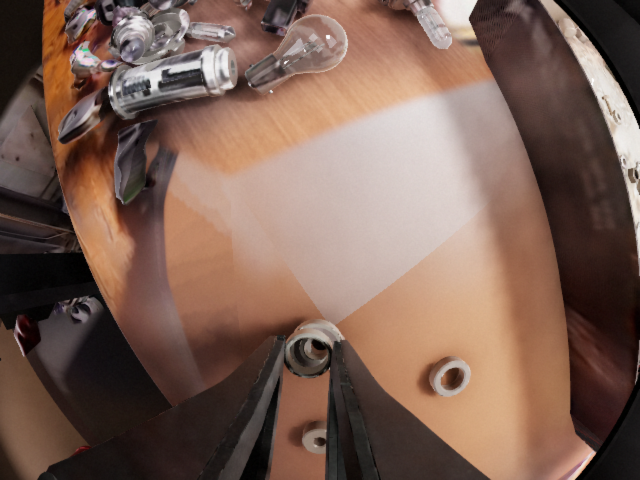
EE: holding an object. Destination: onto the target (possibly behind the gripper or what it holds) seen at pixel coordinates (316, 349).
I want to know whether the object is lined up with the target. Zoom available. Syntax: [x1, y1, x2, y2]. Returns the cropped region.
[250, 290, 370, 410]
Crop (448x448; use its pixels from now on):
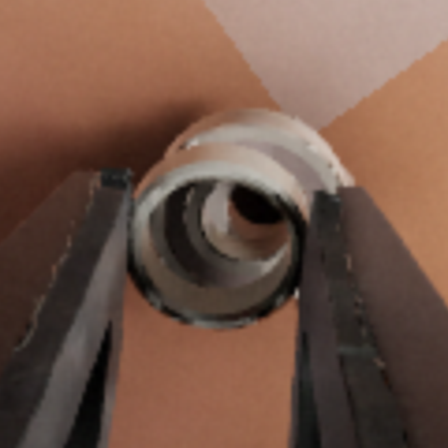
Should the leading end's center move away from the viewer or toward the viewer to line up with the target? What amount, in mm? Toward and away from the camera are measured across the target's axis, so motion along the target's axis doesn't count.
away, 2 mm
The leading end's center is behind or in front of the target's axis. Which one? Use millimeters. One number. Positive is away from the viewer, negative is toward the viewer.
-2
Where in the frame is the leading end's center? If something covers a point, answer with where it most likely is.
(219, 223)
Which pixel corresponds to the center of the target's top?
(248, 220)
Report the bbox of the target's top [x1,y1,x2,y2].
[146, 125, 349, 310]
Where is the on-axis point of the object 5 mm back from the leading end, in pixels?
(216, 243)
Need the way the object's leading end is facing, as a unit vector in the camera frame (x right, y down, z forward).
[0.01, 0.01, 1.00]
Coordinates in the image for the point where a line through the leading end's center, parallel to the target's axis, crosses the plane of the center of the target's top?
(222, 199)
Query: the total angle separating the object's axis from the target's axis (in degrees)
0 deg
